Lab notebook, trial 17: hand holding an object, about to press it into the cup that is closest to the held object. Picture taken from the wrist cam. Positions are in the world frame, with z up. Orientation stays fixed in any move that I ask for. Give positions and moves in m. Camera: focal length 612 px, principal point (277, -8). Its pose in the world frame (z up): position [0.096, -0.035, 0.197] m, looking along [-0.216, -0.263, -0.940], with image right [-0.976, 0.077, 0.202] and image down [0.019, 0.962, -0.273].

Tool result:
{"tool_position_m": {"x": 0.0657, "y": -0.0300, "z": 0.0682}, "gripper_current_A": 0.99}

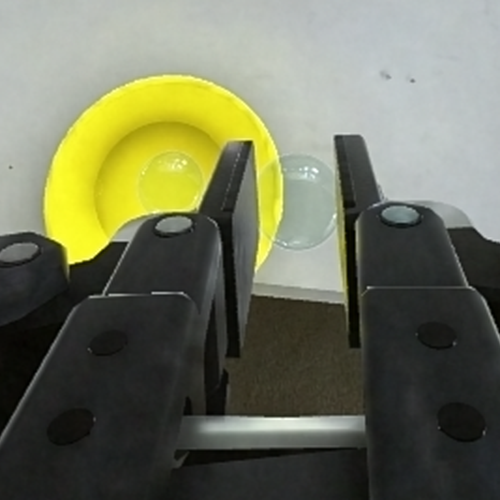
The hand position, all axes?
{"x": 0.0657, "y": -0.0300, "z": 0.0682}

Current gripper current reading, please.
0.99 A
